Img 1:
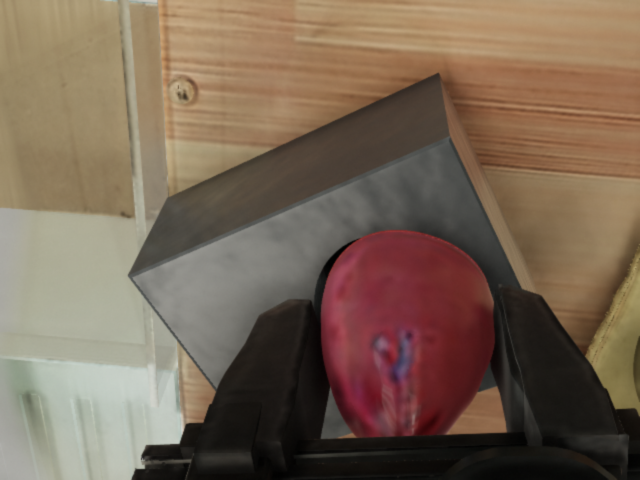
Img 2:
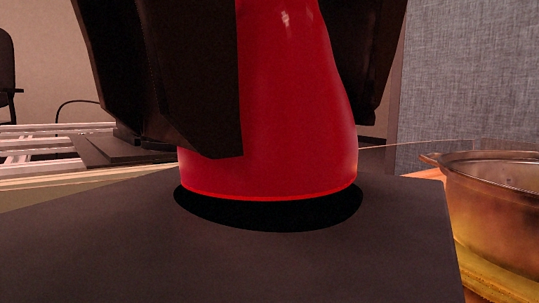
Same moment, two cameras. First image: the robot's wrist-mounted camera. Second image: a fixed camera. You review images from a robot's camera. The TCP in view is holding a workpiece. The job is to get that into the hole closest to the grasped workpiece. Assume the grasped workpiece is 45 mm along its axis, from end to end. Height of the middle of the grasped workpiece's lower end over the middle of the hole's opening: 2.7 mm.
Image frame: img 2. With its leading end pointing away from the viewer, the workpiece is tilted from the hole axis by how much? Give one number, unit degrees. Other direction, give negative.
-3
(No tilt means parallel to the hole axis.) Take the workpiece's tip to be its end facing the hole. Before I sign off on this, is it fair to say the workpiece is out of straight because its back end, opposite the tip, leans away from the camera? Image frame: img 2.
Yes
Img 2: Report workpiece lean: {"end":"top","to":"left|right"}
{"end":"top","to":"left"}
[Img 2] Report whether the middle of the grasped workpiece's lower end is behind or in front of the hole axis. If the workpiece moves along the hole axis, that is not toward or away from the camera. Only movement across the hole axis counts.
behind
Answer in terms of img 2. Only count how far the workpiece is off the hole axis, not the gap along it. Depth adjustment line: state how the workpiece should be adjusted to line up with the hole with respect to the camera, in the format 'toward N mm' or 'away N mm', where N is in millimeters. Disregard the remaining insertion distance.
toward 3.1 mm
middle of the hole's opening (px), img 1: [393, 308]
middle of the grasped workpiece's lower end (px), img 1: [401, 307]
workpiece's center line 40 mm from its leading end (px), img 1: [403, 414]
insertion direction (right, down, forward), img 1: [0.07, -0.52, 0.85]
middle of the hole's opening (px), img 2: [270, 191]
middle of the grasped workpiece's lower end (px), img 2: [271, 176]
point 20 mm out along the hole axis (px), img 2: [272, 100]
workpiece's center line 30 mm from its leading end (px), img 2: [265, 41]
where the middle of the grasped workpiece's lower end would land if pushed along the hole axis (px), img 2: [271, 188]
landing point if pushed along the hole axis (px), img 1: [401, 301]
